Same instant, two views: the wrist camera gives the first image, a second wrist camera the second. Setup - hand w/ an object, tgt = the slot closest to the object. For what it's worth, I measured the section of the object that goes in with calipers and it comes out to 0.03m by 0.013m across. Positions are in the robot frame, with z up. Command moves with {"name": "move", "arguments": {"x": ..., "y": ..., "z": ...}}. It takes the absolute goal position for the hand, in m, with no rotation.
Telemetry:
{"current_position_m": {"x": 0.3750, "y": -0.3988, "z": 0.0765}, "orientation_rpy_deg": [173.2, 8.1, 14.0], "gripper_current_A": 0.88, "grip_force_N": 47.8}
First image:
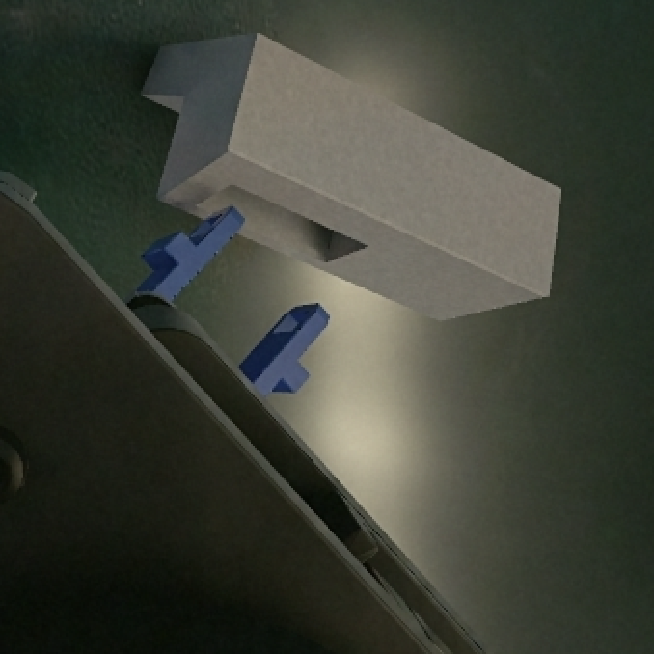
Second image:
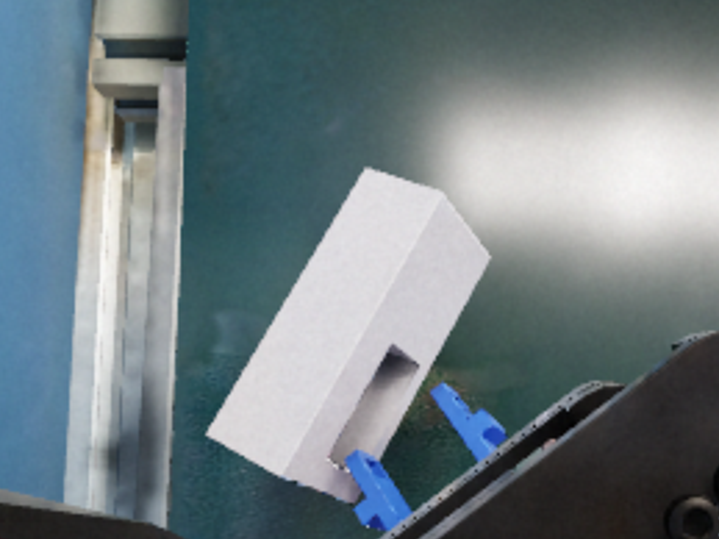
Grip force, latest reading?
47.8 N
